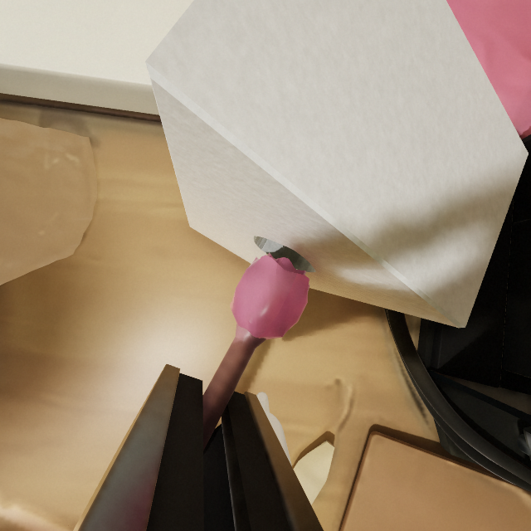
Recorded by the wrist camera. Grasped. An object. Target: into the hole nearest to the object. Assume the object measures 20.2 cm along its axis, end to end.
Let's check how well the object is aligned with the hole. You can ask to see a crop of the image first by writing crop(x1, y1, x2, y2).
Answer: crop(170, 220, 410, 460)
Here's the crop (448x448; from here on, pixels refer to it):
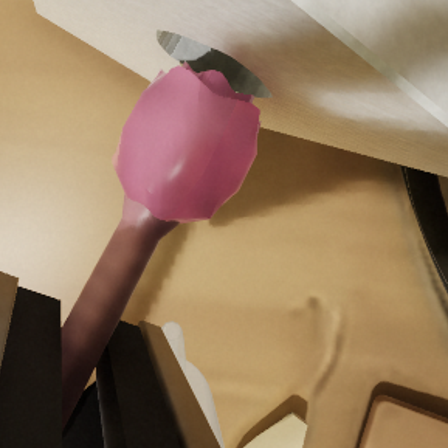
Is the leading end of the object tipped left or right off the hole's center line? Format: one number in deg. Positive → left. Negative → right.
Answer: 0
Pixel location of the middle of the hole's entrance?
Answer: (210, 66)
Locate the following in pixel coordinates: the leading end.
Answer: (218, 80)
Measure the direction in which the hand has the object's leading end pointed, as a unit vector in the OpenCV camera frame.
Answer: [0.47, -0.87, 0.13]
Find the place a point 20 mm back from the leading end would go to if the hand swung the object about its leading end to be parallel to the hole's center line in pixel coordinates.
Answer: (158, 192)
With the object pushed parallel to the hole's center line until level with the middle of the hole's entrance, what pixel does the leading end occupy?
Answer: (222, 73)
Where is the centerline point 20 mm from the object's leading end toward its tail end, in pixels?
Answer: (159, 192)
